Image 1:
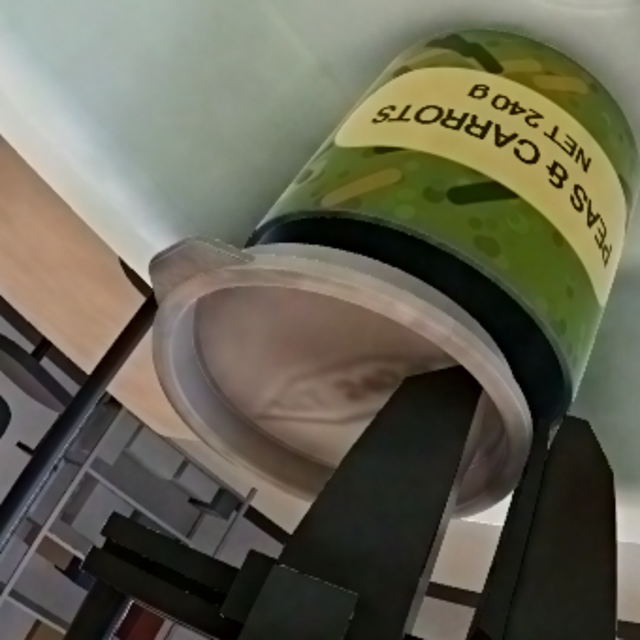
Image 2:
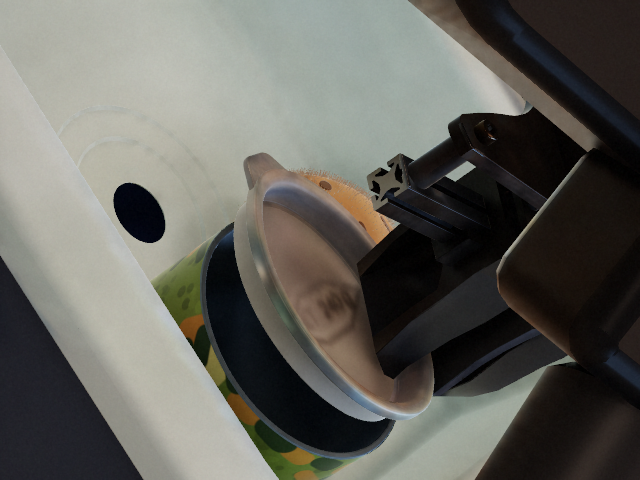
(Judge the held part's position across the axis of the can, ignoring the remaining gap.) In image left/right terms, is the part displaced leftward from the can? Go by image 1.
Yes
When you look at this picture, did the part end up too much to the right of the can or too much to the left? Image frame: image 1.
left
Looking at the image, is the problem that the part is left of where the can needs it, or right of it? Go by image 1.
It's left of it.
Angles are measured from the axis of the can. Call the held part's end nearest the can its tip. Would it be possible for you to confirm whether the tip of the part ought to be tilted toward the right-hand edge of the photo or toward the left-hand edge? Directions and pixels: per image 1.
It ought to be tilted toward the right-hand edge.
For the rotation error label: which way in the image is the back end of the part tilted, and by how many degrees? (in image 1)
Right, 7°
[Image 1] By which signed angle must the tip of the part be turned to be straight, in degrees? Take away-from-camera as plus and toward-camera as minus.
-11°
